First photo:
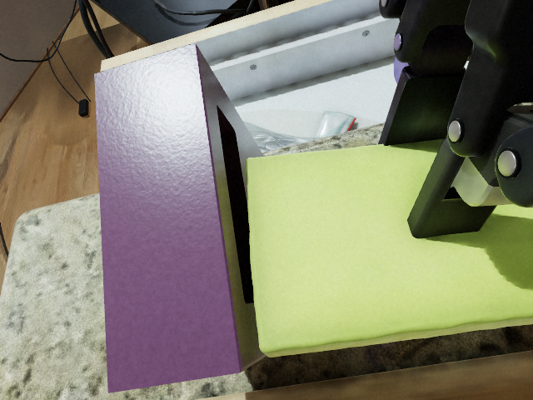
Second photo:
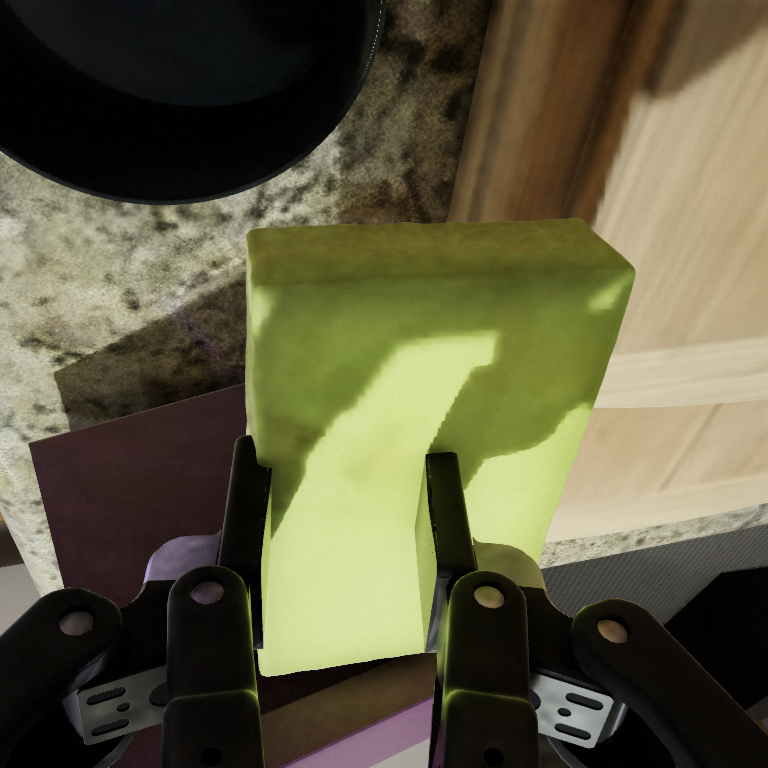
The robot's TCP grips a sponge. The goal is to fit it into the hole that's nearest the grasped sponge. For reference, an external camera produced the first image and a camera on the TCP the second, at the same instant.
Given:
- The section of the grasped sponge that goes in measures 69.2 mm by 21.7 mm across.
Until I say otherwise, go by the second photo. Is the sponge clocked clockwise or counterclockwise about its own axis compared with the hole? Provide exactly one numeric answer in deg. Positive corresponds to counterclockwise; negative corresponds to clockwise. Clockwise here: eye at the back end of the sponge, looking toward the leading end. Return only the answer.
-13

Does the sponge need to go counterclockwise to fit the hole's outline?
Yes

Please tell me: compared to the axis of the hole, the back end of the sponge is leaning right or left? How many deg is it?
Left, 2°

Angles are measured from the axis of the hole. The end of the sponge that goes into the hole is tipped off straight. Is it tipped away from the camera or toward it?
toward

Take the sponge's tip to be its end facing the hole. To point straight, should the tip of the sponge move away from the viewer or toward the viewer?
away

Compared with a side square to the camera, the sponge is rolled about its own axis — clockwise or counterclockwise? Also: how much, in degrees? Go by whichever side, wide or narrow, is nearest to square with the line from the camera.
Counterclockwise, 22°

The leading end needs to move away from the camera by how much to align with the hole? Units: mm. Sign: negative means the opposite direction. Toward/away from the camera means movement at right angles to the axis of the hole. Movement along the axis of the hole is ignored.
-7

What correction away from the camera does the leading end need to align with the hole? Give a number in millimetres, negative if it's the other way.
-7

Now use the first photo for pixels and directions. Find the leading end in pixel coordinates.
(251, 253)

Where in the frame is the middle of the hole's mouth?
(239, 203)

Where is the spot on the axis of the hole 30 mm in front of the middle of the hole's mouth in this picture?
(316, 185)

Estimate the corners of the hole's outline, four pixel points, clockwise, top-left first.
(214, 101), (235, 131), (263, 303), (244, 303)

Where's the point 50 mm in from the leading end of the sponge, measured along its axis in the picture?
(393, 237)

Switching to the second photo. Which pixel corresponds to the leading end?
(385, 625)

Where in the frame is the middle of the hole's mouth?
(306, 642)

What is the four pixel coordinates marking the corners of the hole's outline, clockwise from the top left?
(152, 651), (407, 551), (452, 633), (183, 752)

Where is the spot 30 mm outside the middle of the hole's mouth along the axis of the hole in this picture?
(311, 590)

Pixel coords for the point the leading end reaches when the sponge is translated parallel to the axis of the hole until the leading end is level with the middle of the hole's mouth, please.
(384, 630)

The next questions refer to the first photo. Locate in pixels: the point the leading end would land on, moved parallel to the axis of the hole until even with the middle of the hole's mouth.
(243, 255)

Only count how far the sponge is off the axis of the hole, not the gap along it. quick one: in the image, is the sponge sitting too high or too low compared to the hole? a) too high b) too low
b

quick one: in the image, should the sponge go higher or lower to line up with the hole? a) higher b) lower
a
